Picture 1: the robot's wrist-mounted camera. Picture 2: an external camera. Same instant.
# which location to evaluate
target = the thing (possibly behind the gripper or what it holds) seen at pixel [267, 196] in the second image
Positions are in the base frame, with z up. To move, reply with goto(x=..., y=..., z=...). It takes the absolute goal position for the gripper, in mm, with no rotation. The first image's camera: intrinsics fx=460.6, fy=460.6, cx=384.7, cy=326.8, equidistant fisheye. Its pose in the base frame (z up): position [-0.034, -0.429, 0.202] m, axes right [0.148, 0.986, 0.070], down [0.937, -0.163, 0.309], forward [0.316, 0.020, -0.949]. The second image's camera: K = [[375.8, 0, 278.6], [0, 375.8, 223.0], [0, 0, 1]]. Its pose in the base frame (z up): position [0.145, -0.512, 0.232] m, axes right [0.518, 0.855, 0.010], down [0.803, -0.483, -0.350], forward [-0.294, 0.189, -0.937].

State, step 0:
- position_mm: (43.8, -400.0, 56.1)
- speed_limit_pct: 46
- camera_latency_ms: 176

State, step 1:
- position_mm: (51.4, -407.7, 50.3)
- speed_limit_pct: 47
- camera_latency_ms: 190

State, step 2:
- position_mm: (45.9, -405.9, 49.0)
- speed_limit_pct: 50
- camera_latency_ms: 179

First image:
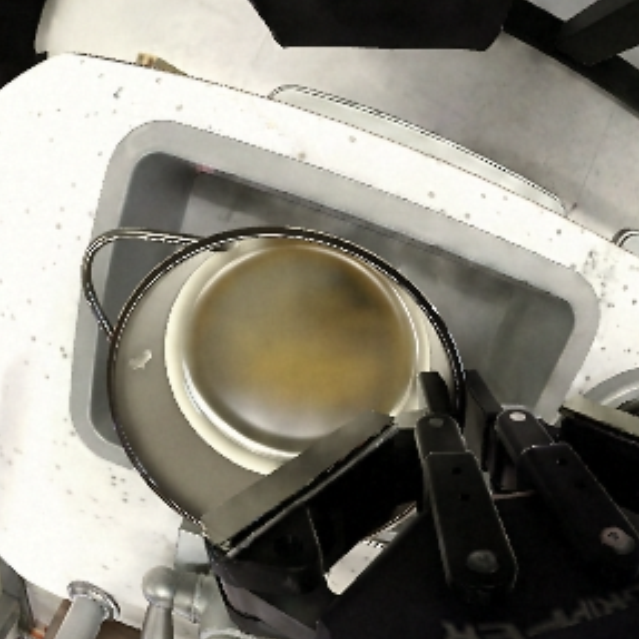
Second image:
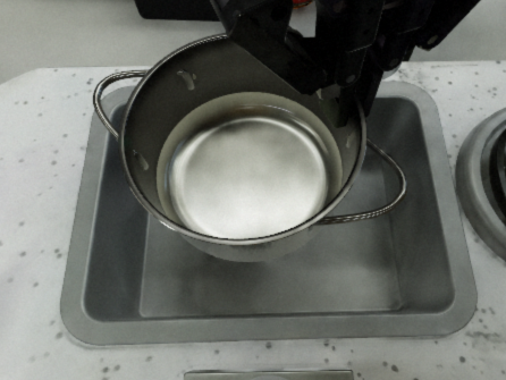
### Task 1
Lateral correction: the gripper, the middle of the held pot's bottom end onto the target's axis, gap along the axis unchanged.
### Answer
goto(x=60.5, y=-402.2, z=49.0)

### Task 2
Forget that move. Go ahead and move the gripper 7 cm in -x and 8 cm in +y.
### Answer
goto(x=-24.1, y=-325.9, z=49.0)
